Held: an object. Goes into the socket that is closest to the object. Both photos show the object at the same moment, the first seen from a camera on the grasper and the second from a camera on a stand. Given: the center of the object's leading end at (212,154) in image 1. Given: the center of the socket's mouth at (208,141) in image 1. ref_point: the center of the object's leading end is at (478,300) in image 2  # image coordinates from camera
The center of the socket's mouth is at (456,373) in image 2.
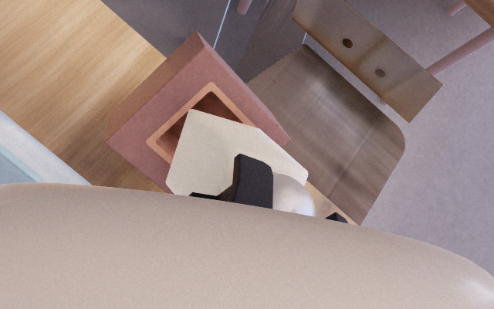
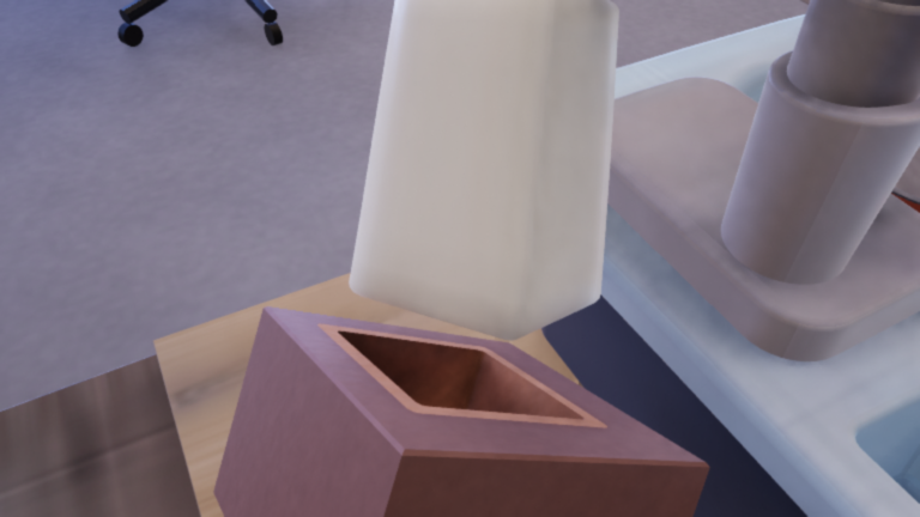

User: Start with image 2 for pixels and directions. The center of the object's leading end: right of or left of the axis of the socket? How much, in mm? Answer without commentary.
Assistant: 0 mm
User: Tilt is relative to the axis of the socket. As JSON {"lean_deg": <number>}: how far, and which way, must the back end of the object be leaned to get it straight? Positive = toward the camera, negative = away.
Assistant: {"lean_deg": -7}
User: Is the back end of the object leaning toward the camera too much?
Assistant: Yes
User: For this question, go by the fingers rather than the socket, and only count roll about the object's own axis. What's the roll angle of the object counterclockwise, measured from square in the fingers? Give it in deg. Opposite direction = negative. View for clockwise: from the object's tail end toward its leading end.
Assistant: 18
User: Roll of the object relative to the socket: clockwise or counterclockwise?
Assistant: counterclockwise
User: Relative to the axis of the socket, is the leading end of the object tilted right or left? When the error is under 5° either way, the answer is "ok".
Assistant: right
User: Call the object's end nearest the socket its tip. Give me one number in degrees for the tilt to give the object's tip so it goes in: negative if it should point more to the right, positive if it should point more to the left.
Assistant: +10°
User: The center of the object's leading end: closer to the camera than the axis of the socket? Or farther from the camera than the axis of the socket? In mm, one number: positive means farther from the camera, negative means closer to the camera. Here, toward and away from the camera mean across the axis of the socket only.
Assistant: 0
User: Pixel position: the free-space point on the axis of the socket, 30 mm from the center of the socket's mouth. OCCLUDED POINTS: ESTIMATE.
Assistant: (502,223)
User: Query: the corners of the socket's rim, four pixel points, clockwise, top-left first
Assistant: (335,330), (482,350), (587,419), (420,406)
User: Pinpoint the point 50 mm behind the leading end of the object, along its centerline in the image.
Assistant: (509,27)
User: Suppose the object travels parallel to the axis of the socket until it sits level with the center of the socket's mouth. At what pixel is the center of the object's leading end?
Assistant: (456,372)
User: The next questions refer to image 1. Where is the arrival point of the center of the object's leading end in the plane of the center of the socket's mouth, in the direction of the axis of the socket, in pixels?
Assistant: (209,141)
